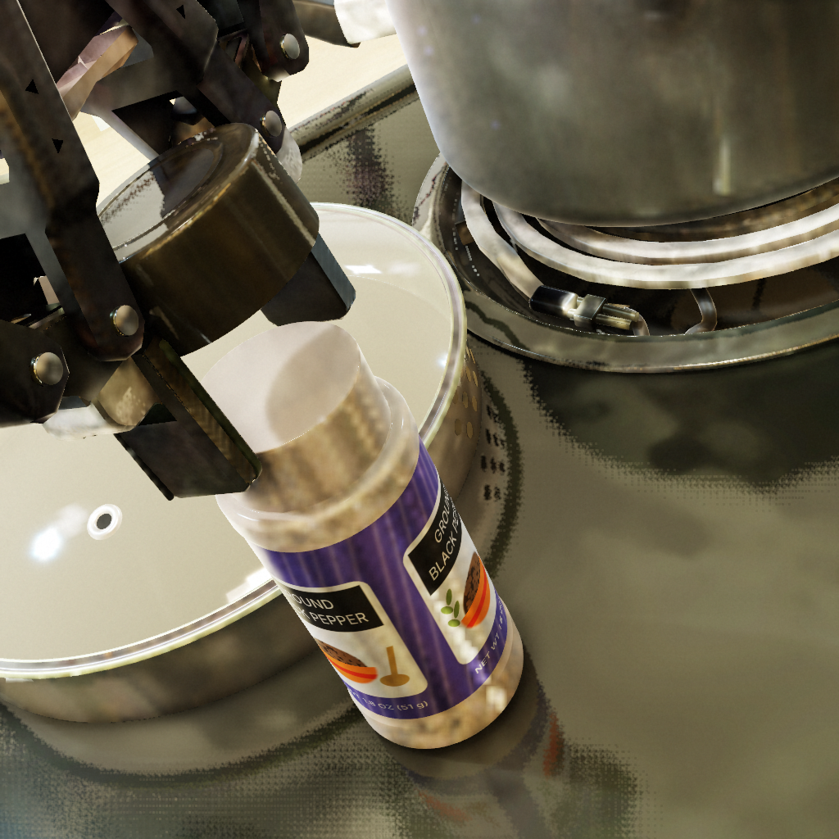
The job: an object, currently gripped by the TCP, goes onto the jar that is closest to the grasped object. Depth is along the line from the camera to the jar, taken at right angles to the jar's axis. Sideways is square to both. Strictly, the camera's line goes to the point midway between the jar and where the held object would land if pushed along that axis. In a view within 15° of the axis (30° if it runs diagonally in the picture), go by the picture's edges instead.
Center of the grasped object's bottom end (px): (222, 281)
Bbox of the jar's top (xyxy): [187, 320, 360, 453]
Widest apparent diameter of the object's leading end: 234 px
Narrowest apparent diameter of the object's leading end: 86 px
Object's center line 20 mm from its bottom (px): (157, 199)
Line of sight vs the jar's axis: 54°
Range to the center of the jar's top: 23.9 cm
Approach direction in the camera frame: [0.33, 0.69, 0.65]
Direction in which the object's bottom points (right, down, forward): [0.50, 0.68, 0.54]
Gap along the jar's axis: 25.2 mm
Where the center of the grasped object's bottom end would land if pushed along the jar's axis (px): (276, 375)
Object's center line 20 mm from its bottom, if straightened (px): (173, 195)

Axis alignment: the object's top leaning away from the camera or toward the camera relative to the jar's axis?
Away

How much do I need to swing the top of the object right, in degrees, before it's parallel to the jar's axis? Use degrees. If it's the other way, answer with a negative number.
+8

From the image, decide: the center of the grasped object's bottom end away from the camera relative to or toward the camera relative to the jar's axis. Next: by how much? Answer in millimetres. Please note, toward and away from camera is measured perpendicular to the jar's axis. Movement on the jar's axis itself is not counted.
Away, 2.0 mm

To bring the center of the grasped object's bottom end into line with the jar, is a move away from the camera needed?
No
